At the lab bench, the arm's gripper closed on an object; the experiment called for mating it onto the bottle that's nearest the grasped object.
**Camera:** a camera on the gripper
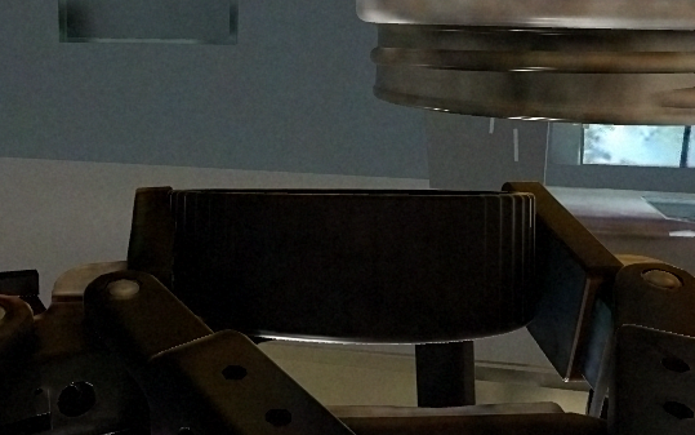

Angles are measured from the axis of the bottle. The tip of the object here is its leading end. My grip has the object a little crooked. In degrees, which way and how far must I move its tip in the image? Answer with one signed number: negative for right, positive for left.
-3.8°

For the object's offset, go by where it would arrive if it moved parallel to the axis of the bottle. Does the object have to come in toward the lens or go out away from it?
in

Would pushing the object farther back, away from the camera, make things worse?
Yes

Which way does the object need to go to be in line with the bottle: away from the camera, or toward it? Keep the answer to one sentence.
It needs to go toward the camera.

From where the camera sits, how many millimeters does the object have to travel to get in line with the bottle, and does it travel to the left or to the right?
33.7 mm, to the right

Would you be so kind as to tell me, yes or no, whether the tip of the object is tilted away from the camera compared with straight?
Yes

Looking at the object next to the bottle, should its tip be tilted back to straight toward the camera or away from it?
Its tip should be tilted back toward the camera.

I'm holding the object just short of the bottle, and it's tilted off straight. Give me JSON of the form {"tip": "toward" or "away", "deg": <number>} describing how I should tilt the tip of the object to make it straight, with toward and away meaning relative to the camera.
{"tip": "toward", "deg": 10.4}
